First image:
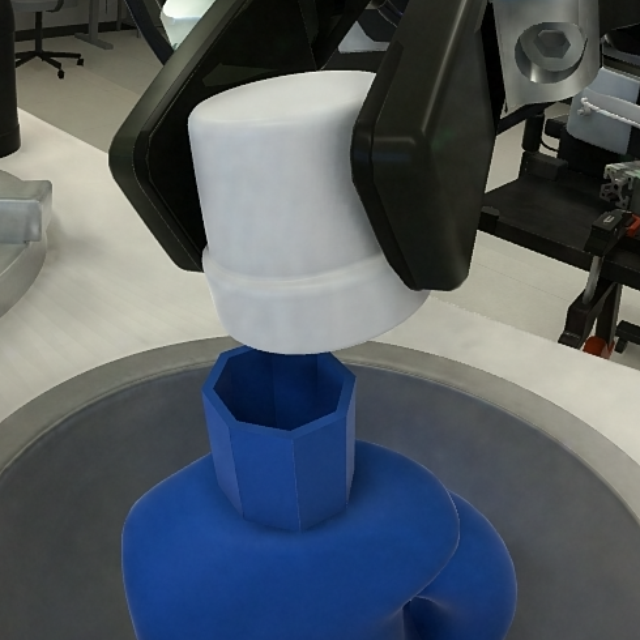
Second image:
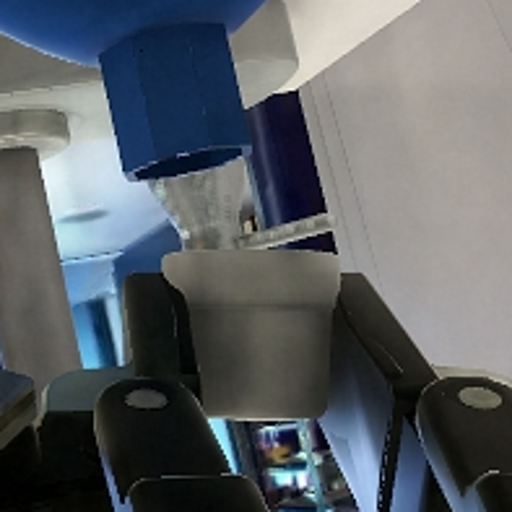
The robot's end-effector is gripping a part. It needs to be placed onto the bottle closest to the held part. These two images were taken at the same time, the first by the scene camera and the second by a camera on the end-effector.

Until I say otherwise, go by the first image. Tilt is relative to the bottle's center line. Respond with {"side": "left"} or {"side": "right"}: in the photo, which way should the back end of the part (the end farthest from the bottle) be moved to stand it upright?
{"side": "right"}
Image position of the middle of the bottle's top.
(279, 383)
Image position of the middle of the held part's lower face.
(324, 289)
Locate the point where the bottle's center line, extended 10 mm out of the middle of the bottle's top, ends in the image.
(277, 319)
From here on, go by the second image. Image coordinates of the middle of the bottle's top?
(189, 164)
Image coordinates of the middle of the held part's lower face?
(250, 256)
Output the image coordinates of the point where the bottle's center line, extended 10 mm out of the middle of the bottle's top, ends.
(204, 230)
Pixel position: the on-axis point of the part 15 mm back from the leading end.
(250, 360)
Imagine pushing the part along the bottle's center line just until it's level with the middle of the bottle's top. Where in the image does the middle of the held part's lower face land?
(226, 155)
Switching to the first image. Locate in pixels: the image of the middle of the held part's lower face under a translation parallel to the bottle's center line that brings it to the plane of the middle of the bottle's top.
(322, 390)
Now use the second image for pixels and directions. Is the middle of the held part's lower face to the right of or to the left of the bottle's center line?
right
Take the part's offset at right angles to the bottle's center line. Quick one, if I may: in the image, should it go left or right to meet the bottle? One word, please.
left
